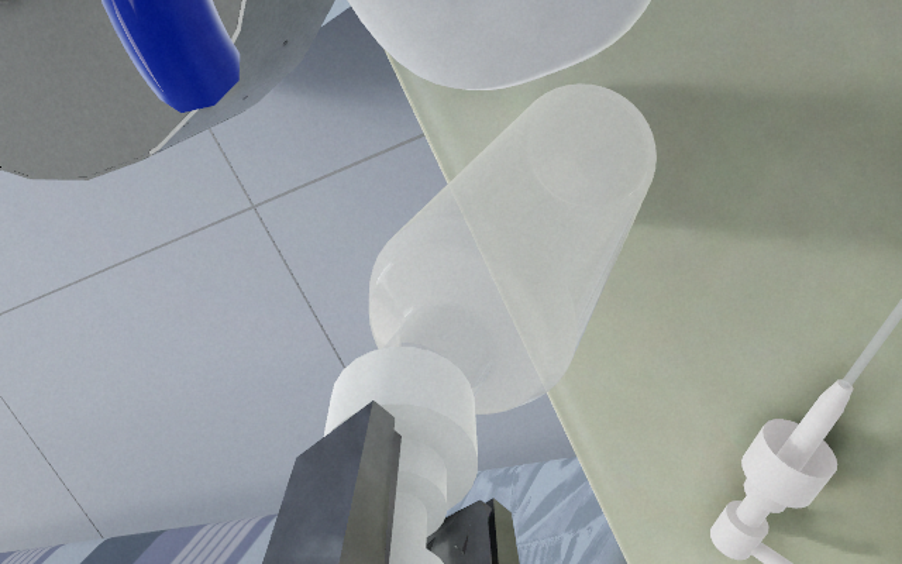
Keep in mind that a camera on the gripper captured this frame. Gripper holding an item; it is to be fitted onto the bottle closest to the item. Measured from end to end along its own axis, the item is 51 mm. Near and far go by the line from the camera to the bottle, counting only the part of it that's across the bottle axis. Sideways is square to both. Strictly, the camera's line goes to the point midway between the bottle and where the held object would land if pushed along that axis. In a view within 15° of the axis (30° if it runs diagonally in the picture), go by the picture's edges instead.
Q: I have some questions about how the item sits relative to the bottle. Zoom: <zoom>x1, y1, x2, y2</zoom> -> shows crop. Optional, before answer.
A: <zoom>240, 190, 550, 500</zoom>
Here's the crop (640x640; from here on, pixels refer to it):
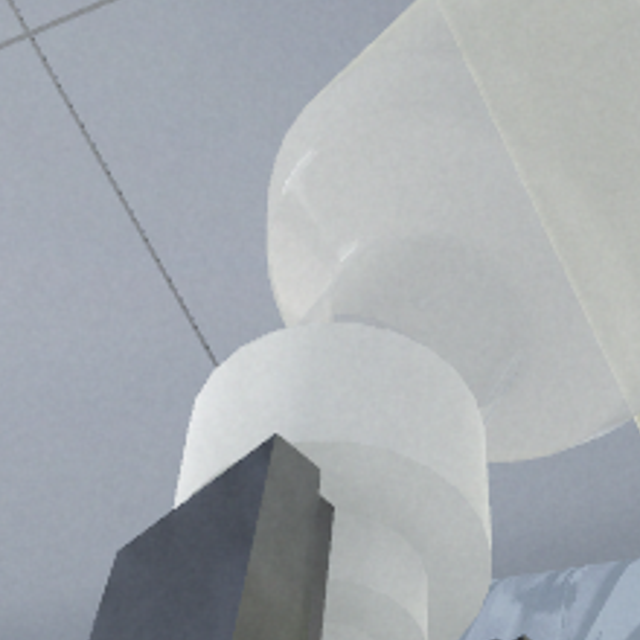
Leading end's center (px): (337, 439)
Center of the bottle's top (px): (426, 327)
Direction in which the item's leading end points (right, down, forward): [0.02, -0.52, 0.86]
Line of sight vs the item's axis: 40°
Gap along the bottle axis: 19 mm
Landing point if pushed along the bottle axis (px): (419, 325)
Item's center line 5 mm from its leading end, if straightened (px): (312, 474)
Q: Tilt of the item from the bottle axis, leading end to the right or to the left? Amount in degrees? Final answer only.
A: 19° left
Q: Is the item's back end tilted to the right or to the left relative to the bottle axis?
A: Right
